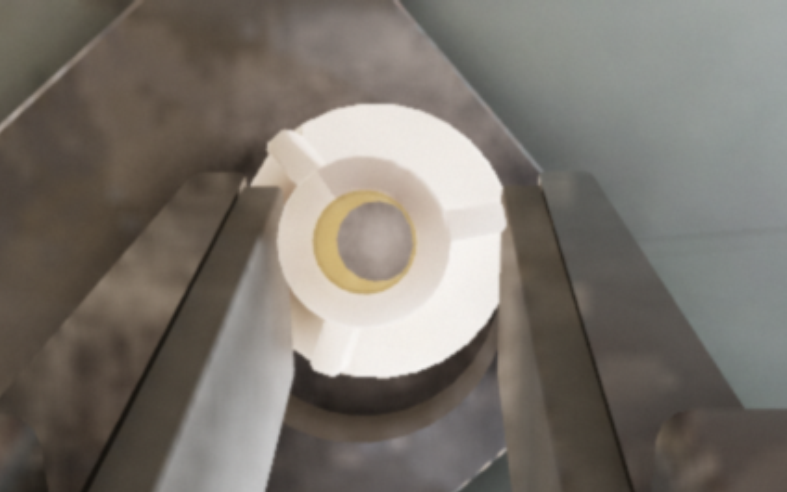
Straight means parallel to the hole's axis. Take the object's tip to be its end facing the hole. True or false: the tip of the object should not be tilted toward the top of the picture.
False
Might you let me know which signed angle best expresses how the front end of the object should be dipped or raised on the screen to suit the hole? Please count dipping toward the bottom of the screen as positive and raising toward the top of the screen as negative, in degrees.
-4°
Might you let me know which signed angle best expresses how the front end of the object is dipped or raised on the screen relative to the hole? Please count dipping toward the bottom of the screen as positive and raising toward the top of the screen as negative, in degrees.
+4°
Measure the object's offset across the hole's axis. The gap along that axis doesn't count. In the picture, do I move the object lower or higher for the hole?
Move it lower in the picture.
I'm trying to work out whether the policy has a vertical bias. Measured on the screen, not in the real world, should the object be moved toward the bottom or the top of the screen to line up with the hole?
Bottom
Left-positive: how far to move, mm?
2.0 mm
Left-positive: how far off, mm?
-2.0 mm
